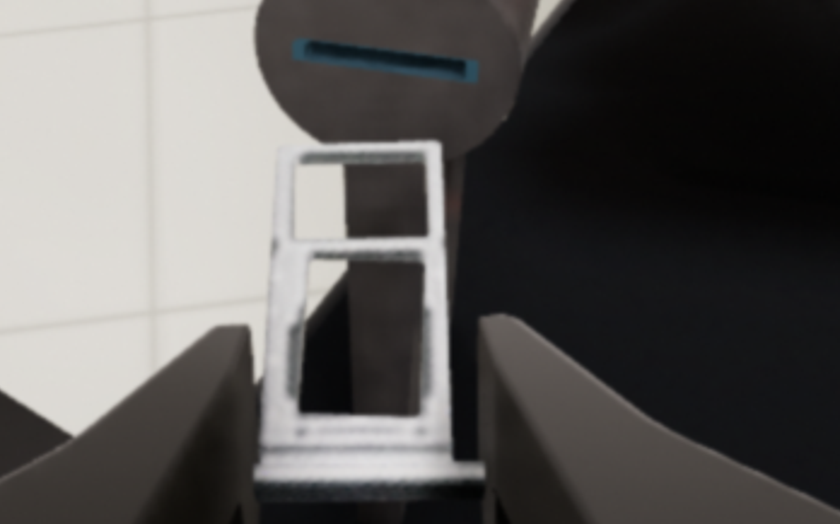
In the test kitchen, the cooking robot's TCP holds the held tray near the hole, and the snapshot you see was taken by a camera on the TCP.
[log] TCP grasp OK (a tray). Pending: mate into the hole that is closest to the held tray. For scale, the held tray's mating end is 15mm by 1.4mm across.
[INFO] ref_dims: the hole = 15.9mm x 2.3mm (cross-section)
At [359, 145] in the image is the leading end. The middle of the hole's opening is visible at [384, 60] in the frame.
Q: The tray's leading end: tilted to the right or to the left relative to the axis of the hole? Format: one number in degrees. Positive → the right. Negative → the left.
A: -15.9

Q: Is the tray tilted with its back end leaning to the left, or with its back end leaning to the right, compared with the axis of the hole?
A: right

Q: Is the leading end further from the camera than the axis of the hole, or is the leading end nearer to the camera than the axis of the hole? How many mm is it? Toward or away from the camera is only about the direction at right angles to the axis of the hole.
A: nearer, 0.5 mm

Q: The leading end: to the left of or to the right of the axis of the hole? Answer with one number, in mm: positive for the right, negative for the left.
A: 0.5

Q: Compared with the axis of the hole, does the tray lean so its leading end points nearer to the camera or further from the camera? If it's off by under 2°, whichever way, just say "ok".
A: nearer

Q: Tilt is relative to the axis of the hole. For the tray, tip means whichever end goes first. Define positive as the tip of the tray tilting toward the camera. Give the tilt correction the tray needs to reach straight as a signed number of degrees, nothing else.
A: -12.6
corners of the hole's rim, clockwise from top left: [304, 40], [465, 60], [464, 80], [304, 59]
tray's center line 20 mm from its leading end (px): [359, 345]
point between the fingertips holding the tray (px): [366, 392]
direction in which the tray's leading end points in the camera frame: [0.00, -0.75, 0.66]
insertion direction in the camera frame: [0.22, -0.53, 0.82]
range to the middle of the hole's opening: 15.6 cm
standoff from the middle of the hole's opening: 14.0 mm
